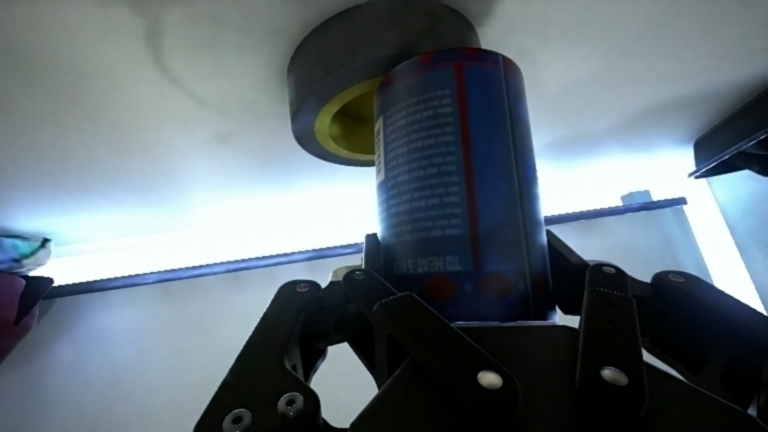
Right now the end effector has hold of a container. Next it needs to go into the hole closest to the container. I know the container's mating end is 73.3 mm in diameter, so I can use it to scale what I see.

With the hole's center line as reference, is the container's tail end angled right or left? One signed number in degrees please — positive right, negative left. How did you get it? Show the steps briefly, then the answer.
Leading end at [446, 97]
50 mm back along its center line: [453, 191]
If it were straight, that would be at [468, 188]
The difference has a component of 14.8 px left
At about 2.18 px/mm, that's 14.8 / 2.18 = 6.8 mm
Its tail end leans asin(6.8 / 50) = 8° that way, so its leading end points right
Final answer: -8

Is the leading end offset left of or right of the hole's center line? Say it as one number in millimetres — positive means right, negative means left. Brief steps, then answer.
Leading end at [446, 97], hole at [393, 125]
Gap along the axis ≈ 8.8 mm
Pushed straight in, it lands at [442, 82]
Its miss has a component of 56.9 px right
Scale that way ≈ 1.81 px/mm
Offset = 56.9 / 1.81 = 31.4 mm
Final answer: +31.4

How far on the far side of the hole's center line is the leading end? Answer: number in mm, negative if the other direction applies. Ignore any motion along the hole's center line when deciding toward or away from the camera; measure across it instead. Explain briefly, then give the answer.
Leading end at [446, 97], hole at [393, 125]
Gap along the axis ≈ 8.8 mm
Pushed straight in, it lands at [442, 82]
Its miss has a component of 28.9 px toward the camera
Scale that way ≈ 0.97 px/mm
Offset = 28.9 / 0.97 = 29.8 mm
Final answer: -29.8

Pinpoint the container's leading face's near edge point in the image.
[443, 47]

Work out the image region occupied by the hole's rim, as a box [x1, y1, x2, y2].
[328, 83, 458, 155]

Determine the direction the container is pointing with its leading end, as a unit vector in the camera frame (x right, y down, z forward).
[-0.03, -0.97, 0.24]

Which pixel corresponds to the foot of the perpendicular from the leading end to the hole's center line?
[395, 138]
